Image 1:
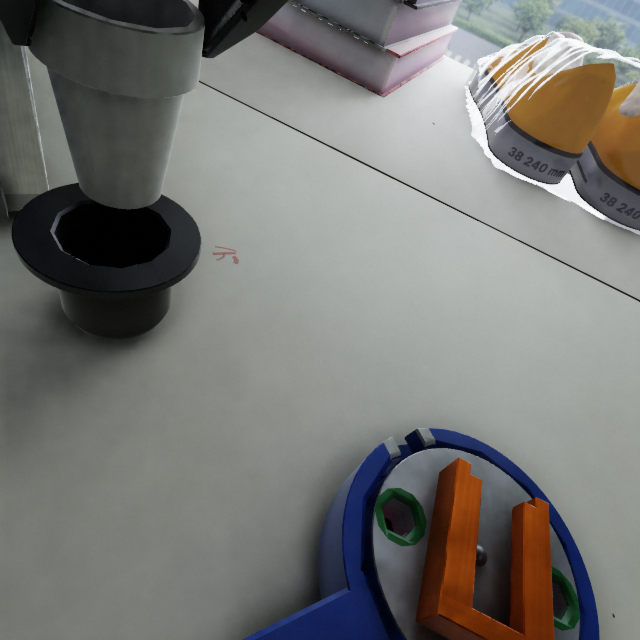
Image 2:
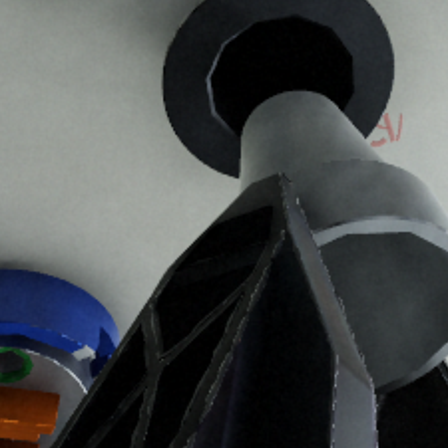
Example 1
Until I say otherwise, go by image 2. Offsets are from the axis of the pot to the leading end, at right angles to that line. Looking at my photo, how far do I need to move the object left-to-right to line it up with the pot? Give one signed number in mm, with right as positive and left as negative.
+2 mm

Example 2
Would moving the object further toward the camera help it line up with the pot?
Yes

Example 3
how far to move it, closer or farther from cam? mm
closer, 2 mm
